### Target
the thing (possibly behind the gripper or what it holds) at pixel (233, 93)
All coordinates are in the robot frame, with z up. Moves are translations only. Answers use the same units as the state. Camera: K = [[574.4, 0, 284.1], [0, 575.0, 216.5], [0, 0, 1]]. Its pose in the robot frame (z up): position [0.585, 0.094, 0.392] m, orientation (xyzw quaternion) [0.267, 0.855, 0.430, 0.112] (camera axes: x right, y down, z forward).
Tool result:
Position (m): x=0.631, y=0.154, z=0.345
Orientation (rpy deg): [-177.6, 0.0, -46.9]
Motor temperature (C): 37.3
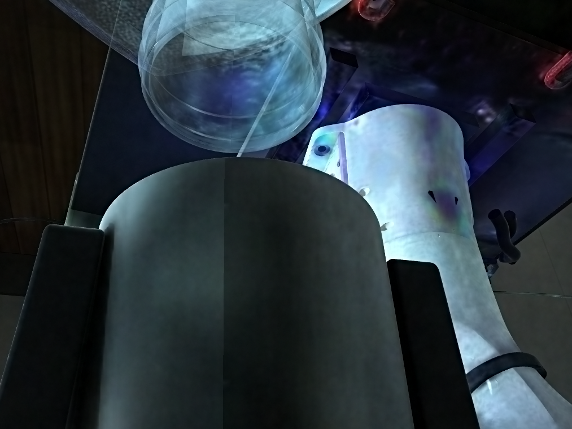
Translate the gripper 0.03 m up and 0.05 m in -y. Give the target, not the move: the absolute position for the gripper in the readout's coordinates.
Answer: x=0.631, y=0.104, z=0.375
